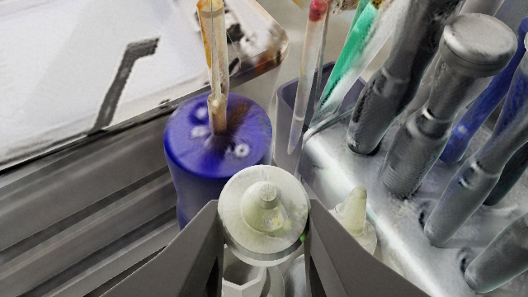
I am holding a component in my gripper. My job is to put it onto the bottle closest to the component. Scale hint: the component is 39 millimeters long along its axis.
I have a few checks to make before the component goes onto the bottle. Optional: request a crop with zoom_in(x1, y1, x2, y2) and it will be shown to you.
zoom_in(160, 7, 450, 297)
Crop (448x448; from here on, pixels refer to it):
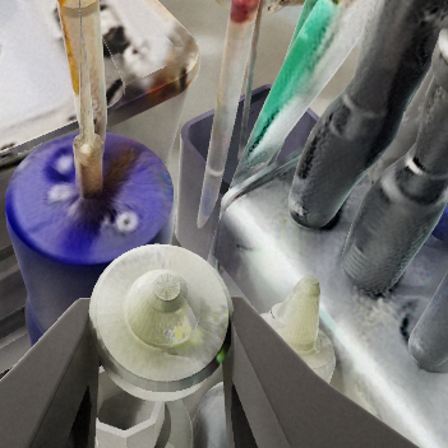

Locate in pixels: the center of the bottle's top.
(123, 396)

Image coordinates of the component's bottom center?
(157, 337)

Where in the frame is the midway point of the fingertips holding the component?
(160, 326)

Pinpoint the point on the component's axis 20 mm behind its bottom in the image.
(159, 314)

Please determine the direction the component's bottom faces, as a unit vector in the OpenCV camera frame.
[-0.01, 0.34, 0.94]

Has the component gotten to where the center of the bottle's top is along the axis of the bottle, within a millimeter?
no

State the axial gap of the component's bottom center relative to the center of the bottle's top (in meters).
0.0326

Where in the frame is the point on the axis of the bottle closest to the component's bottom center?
(116, 334)

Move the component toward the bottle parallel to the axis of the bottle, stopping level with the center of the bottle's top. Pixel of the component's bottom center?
(156, 398)

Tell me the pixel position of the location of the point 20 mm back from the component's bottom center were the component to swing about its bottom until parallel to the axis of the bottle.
(158, 284)

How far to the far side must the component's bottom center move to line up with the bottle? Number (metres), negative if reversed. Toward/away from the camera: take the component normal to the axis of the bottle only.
0.0010

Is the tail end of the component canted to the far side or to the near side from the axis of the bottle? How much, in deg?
13.9° to the near side

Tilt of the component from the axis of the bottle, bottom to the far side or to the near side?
far side
